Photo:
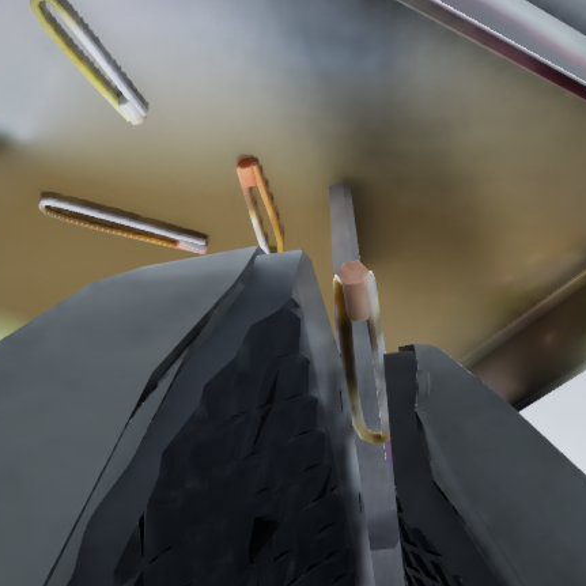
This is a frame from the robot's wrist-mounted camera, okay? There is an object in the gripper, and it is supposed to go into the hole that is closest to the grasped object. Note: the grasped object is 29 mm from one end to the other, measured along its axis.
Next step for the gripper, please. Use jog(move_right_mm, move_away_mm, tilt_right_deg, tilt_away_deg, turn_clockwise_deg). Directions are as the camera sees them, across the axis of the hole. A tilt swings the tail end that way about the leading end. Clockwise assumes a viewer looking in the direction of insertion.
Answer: jog(-2.1, -4.1, 0, 0, 0)
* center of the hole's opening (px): (369, 531)
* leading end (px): (377, 441)
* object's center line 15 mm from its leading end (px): (367, 366)
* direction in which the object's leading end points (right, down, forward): [0.06, 0.65, 0.76]
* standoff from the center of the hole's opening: 13 mm
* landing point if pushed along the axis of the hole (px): (383, 491)
